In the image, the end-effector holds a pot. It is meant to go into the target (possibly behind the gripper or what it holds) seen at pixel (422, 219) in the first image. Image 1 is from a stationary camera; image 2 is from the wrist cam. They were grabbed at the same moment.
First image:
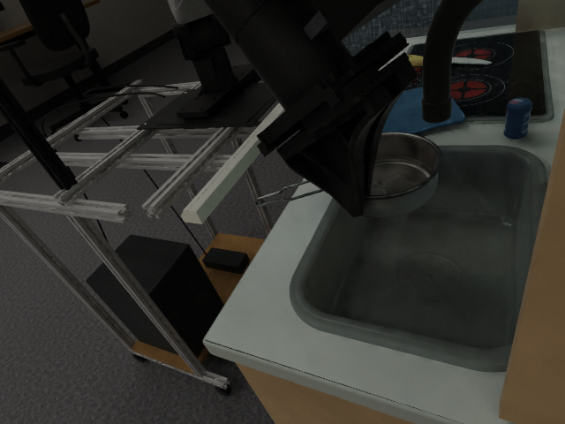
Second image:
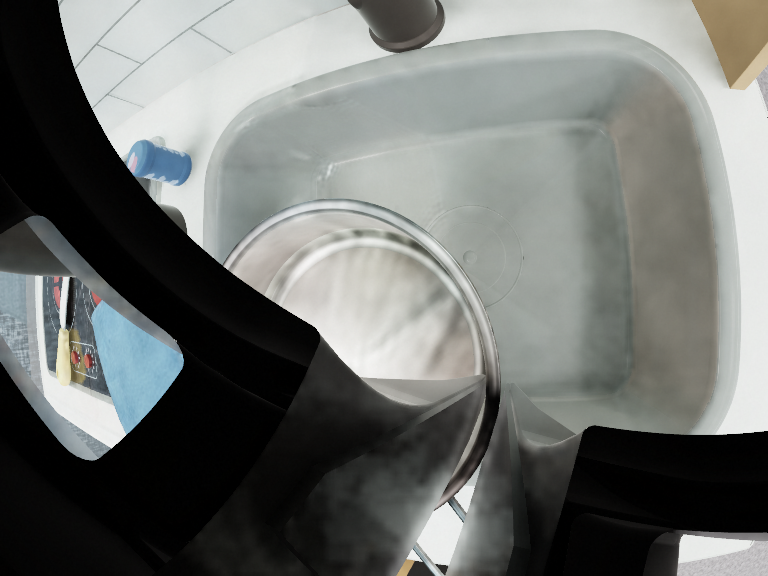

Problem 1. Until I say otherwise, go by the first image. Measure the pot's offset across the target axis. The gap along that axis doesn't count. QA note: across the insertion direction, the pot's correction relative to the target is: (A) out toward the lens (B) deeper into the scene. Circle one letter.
A

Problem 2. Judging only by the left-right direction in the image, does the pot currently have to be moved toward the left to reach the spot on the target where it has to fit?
No

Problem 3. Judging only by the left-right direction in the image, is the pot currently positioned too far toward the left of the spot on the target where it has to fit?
Yes
